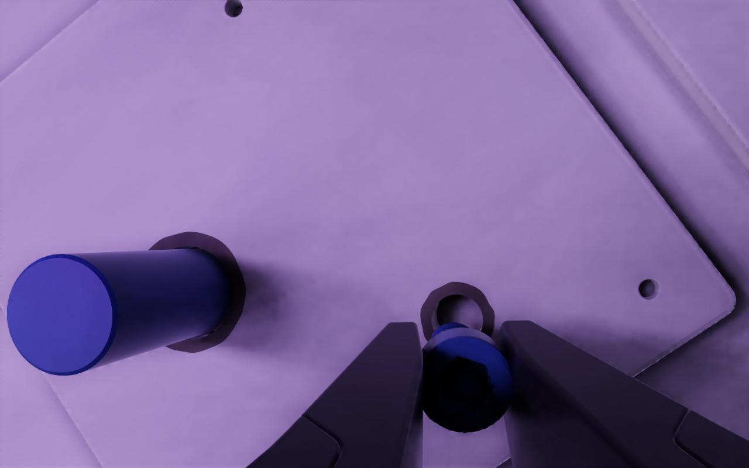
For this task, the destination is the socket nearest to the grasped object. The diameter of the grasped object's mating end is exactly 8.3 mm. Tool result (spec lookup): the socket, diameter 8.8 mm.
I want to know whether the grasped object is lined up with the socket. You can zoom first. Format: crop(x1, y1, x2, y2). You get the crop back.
crop(390, 260, 550, 420)
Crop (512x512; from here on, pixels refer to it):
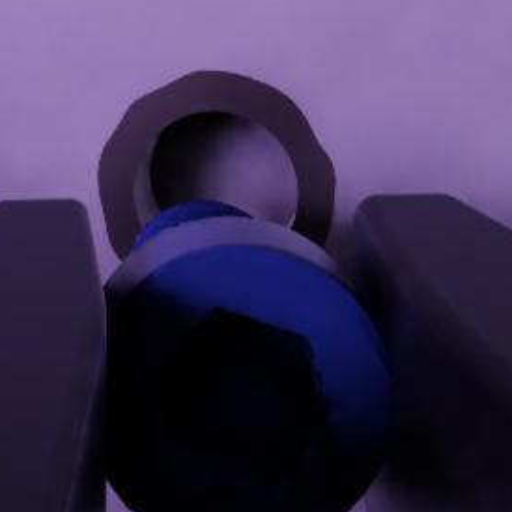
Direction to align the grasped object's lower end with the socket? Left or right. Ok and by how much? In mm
right, 0.4 mm
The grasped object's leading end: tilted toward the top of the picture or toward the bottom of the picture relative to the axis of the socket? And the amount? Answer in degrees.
up, 1°
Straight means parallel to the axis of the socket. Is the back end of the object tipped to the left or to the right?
right
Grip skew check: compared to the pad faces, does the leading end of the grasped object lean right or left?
right
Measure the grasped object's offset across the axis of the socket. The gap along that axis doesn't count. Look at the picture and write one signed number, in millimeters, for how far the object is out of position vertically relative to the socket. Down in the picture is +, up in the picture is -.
+3.9 mm
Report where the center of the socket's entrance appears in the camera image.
(215, 192)
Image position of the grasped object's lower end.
(202, 276)
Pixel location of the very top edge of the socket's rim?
(215, 109)
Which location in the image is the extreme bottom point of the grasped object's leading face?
(202, 355)
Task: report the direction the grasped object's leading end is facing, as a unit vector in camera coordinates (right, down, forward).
[0.05, -0.01, 1.00]
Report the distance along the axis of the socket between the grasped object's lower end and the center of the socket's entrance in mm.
Can't tell exactly when looking along the axis: about 0 to 7 mm. A side view would help.
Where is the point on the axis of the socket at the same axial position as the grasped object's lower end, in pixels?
(209, 201)
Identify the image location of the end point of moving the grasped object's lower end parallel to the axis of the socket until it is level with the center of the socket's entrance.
(208, 265)
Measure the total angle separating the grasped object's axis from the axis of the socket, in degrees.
7°
